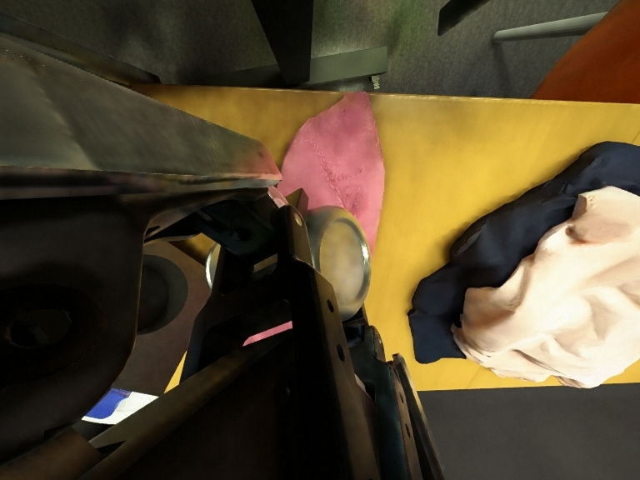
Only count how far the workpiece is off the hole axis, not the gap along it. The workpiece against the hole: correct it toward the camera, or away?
toward the camera
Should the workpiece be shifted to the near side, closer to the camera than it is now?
Yes
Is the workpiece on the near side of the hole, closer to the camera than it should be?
No
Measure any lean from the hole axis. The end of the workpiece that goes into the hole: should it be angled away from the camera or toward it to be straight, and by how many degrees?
Toward the camera, 12°
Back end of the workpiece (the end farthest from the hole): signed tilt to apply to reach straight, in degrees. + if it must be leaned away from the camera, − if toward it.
12°
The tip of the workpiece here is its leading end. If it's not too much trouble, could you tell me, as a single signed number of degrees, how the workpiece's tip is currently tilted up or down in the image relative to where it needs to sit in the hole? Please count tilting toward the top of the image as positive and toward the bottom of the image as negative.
+6°
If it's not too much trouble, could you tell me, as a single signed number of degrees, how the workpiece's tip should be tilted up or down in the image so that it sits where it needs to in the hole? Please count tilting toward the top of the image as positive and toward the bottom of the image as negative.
-6°
